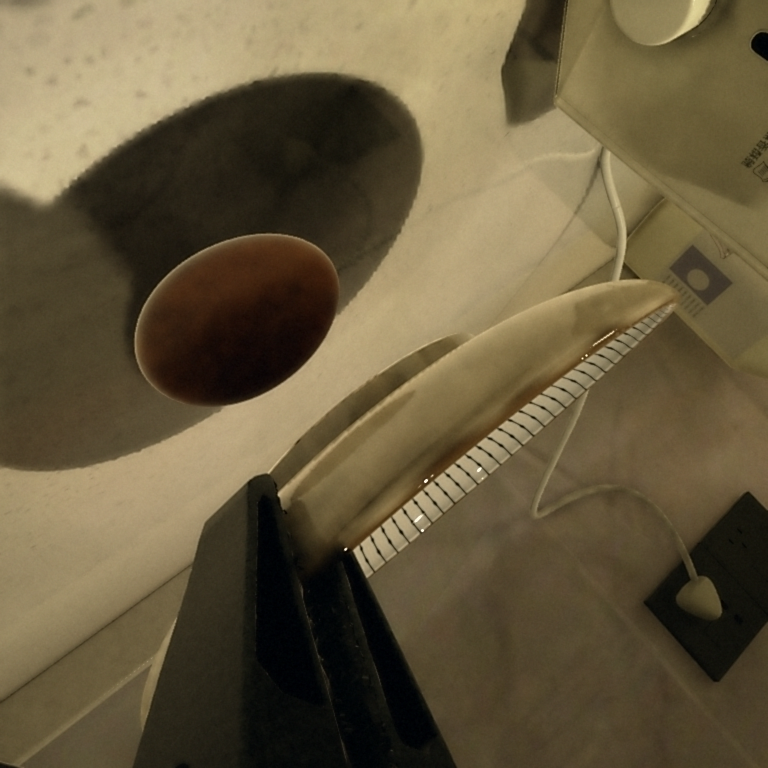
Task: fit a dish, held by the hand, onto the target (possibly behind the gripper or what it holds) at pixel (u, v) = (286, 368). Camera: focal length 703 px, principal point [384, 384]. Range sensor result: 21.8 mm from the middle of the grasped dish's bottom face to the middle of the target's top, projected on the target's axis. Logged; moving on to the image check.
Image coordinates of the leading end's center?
[361, 429]
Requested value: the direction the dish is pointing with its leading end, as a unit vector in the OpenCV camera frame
[-0.63, -0.74, 0.22]
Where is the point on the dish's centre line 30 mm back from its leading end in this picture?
[427, 508]
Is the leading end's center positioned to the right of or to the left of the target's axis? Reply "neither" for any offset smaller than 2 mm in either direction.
Right
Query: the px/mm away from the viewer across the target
1.2
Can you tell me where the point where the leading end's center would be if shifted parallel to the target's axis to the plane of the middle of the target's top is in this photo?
[316, 375]
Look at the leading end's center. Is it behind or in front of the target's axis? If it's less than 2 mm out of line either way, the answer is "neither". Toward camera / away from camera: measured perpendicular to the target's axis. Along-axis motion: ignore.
Behind
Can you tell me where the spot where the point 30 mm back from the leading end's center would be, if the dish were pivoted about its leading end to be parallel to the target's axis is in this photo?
[427, 508]
